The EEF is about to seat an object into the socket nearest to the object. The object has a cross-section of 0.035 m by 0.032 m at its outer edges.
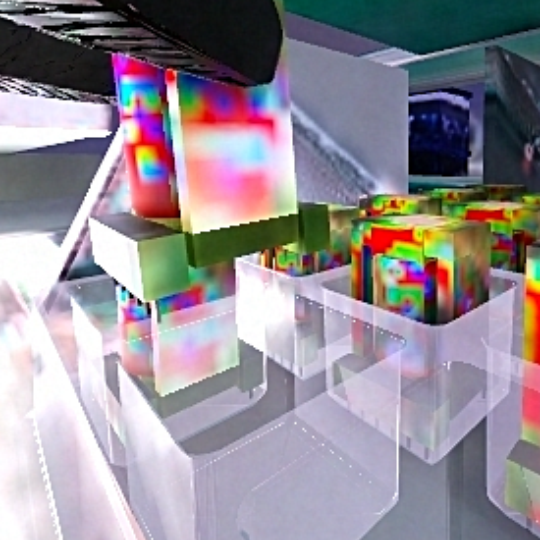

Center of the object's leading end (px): (216, 277)
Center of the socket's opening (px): (260, 343)
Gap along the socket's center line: 10.2 mm
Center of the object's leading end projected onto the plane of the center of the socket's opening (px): (218, 325)
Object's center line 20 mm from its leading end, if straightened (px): (212, 180)
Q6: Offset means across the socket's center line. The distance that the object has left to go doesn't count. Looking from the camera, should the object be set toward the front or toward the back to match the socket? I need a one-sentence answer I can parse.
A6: It should be set toward the front.
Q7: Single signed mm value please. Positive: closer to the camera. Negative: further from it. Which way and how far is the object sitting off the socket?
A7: -11.2
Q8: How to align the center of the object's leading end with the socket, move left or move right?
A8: Right
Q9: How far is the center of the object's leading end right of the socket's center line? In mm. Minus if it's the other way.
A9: -7.6
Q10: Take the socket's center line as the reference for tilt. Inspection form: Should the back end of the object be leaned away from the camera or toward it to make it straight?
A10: The back end should be leaned 2° away from the camera.
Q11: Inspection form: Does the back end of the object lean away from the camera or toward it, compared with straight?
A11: The back end leans 2° toward the camera.
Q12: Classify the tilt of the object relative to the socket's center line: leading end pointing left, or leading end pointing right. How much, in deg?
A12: 3° right
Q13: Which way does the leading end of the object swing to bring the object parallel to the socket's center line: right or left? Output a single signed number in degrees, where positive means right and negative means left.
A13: -3
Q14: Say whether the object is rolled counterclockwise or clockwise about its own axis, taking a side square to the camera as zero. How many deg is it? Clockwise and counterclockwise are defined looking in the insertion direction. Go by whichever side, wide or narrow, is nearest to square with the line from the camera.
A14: 23° counterclockwise
